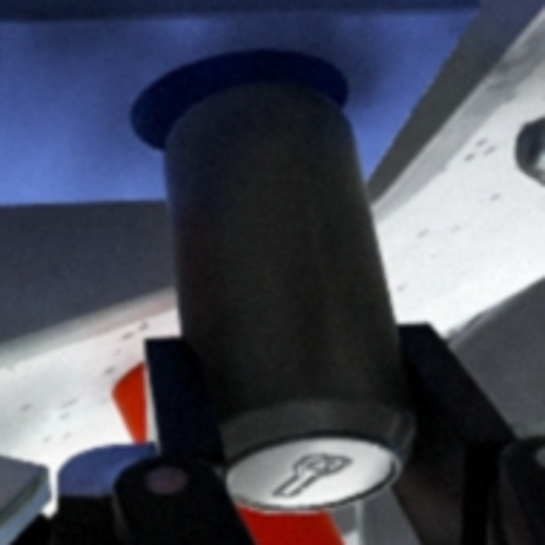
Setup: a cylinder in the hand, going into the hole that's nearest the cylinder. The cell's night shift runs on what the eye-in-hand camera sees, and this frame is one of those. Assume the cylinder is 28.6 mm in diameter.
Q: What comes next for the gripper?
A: Tilt the cylinder's rear end 12 degrees further from the camera, pivoting on its leading end. Shift the cylinder 0.0019 m to the left and 0.0017 m nearer to the camera. Then push it straight in.
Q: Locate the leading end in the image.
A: [256, 142]
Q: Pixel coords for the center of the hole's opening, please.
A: [238, 108]
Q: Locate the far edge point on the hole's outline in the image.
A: [246, 156]
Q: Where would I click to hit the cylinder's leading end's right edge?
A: [349, 126]
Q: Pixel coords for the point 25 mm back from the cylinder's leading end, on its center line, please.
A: [278, 281]
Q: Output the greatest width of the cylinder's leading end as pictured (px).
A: 188
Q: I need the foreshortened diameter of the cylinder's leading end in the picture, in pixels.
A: 116
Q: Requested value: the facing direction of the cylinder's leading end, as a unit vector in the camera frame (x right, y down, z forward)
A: [-0.05, -0.82, 0.57]
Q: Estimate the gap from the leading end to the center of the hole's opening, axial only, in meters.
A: 0.0052
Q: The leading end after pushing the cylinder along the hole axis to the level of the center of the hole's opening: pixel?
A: [251, 111]
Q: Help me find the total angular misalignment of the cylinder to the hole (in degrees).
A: 12
